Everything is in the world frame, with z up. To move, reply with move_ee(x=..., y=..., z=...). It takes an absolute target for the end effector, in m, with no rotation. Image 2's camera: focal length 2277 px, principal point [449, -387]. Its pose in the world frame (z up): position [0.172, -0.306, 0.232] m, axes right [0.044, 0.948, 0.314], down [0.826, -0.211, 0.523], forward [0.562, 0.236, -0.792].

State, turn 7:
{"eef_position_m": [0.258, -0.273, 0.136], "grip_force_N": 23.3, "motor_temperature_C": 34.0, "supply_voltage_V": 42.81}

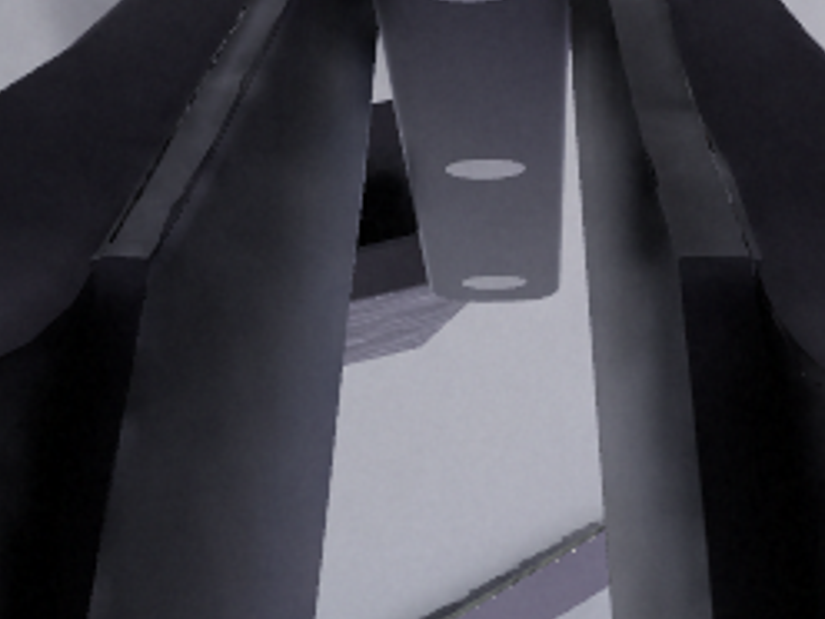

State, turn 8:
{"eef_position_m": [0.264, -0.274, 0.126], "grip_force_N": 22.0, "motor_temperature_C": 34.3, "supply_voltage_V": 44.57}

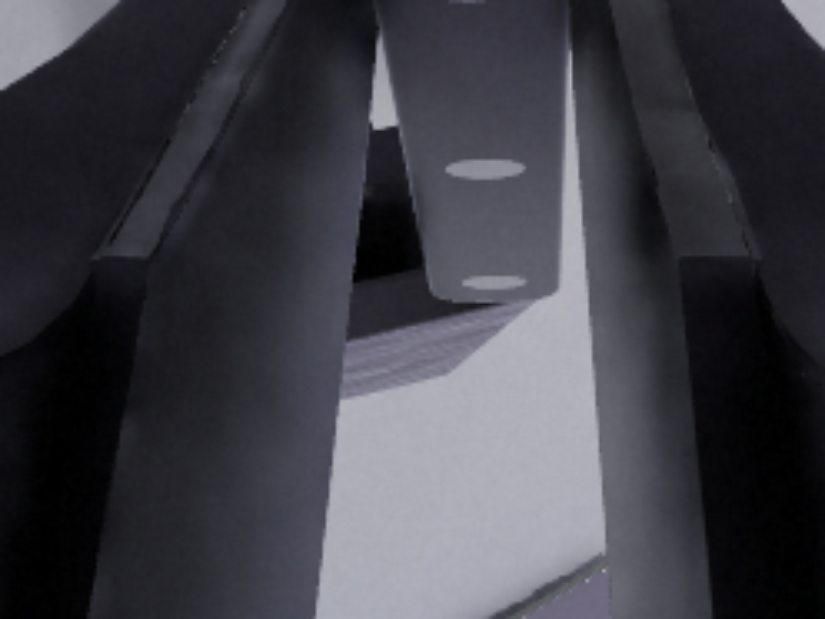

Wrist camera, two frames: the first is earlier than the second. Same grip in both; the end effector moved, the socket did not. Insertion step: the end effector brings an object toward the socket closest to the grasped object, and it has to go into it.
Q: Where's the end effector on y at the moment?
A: -0.274
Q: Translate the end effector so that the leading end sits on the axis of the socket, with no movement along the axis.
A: move_ee(x=0.259, y=-0.282, z=0.119)
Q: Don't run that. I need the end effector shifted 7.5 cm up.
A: move_ee(x=0.264, y=-0.274, z=0.201)
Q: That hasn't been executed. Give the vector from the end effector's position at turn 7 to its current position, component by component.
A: [0.006, -0.001, -0.010]
